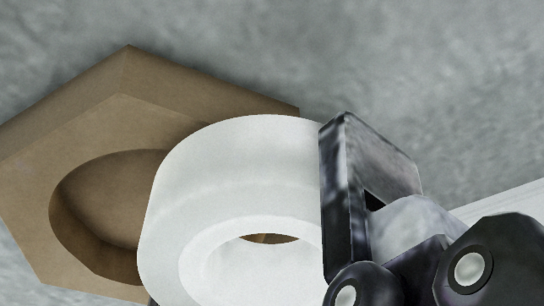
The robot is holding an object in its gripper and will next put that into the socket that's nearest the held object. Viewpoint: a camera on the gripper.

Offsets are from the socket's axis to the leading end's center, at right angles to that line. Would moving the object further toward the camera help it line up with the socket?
No
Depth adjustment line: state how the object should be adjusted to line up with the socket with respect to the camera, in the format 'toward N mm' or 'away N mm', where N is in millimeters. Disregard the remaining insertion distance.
away 18 mm
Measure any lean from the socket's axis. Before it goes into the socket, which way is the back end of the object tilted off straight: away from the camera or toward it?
The back end is tilted 3° toward the camera.
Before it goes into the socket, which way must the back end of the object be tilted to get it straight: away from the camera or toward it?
The back end must be tilted 3° away from the camera.
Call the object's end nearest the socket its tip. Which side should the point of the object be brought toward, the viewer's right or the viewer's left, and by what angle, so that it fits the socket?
The viewer's left, 4°
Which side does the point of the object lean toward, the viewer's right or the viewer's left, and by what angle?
The viewer's right, 4°
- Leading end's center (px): (267, 209)
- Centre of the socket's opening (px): (159, 227)
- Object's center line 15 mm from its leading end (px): (265, 260)
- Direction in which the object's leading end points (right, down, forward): [0.00, -0.69, 0.72]
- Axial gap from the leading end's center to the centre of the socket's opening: 8 mm
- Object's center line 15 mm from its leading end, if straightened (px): (270, 263)
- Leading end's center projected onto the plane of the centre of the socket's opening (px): (266, 182)
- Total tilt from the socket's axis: 5 deg
